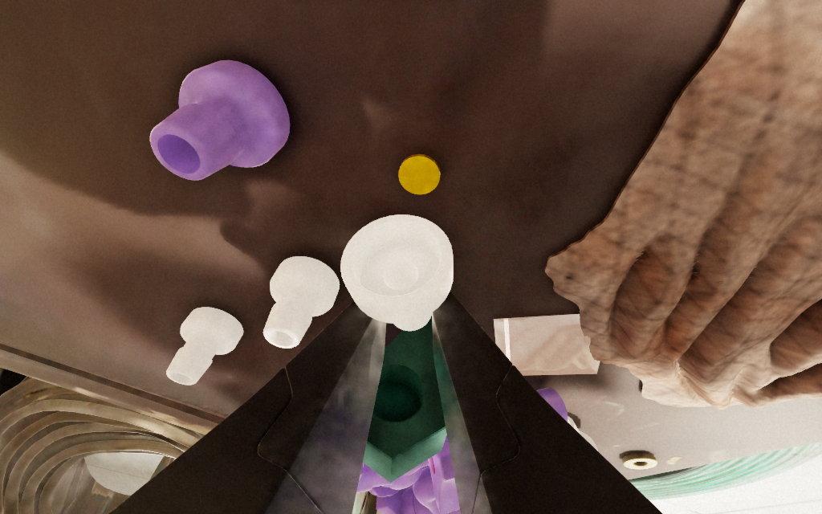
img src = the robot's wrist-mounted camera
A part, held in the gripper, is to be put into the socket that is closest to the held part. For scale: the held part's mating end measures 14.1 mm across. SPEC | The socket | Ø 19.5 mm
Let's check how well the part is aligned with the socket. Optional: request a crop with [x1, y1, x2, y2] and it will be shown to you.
[210, 150, 570, 510]
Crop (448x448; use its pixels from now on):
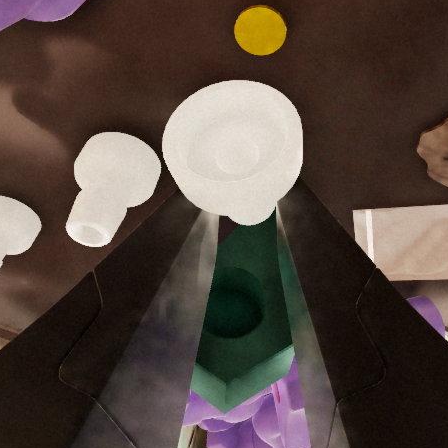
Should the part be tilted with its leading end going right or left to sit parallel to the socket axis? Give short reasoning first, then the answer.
Leading end at x=250, y=201
20 mm back along its center line: x=237, y=155
If it were straight, that would be at x=255, y=136
The difference has a component of 16.8 px left
At about 5.17 px/mm, that's 16.8 / 5.17 = 3.2 mm
Its back end leans asin(3.2 / 20) = 9° that way, so its leading end points right
Answer: left
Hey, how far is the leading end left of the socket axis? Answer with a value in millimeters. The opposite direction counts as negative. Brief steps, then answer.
Leading end at x=250, y=201, socket at x=230, y=300
Gap along the axis ≈ 31.2 mm
Pushed straight in, it lands at x=243, y=272
Its miss has a component of 11.7 px right
Scale that way ≈ 3.67 px/mm
Offset = 11.7 / 3.67 = 3.2 mm
Answer: -3.2
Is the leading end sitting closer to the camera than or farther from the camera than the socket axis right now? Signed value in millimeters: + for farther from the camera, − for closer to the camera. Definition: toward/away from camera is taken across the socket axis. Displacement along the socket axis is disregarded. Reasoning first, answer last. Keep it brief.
Leading end at x=250, y=201, socket at x=230, y=300
Gap along the axis ≈ 31.2 mm
Pushed straight in, it lands at x=243, y=272
Its miss has a component of 28.1 px farther from the camera
Scale that way ≈ 3.45 px/mm
Offset = 28.1 / 3.45 = 8.1 mm
Answer: 8.1
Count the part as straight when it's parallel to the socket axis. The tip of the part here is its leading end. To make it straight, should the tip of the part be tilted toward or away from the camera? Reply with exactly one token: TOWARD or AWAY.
TOWARD
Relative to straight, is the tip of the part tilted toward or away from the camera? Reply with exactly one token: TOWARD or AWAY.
AWAY
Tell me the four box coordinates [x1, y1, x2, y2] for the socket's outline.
[193, 266, 266, 338]
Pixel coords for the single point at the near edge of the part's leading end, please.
x=249, y=226
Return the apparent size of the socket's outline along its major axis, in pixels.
74
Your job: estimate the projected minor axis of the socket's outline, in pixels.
71
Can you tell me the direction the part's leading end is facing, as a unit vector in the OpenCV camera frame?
[0.12, 0.57, 0.81]
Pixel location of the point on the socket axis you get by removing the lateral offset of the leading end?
x=233, y=229
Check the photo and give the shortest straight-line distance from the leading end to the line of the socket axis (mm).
8.7
